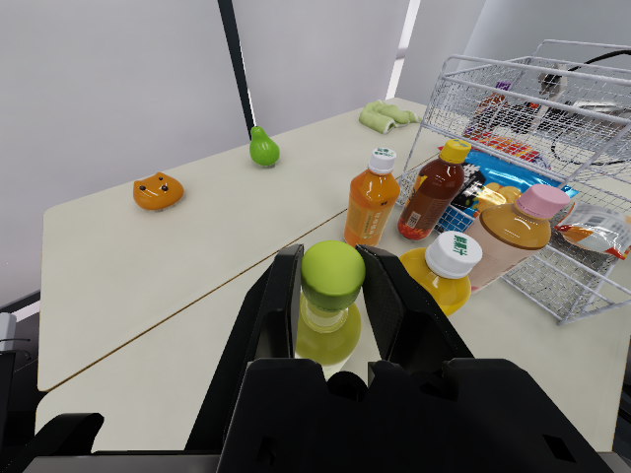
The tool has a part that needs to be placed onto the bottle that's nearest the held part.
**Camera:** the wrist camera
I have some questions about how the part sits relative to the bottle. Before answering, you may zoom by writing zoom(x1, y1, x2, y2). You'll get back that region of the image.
zoom(270, 240, 390, 360)
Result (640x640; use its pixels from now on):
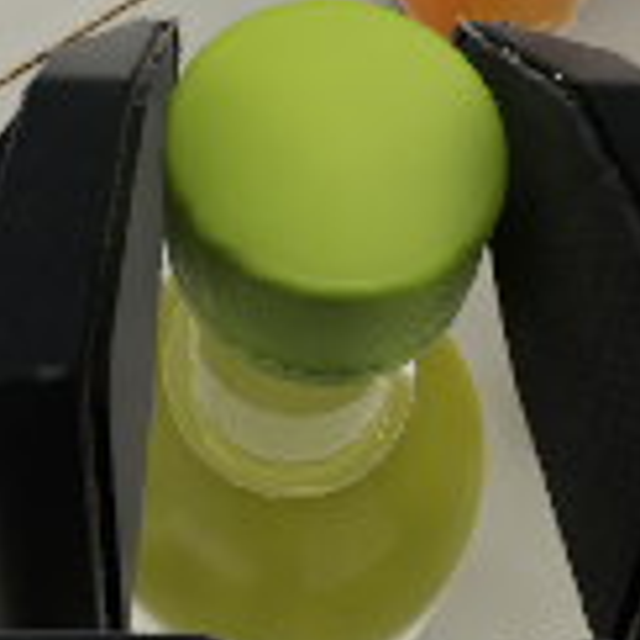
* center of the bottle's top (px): [295, 306]
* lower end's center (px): [319, 230]
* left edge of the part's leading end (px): [168, 210]
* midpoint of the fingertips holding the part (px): [316, 27]
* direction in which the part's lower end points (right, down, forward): [-0.01, 0.64, 0.77]
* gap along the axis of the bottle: 22.4 mm
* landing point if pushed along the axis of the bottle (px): [308, 324]
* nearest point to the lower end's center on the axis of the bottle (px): [304, 210]

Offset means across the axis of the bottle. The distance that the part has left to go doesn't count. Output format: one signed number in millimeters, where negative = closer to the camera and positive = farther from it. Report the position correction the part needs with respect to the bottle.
1.8

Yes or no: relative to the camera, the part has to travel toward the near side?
No
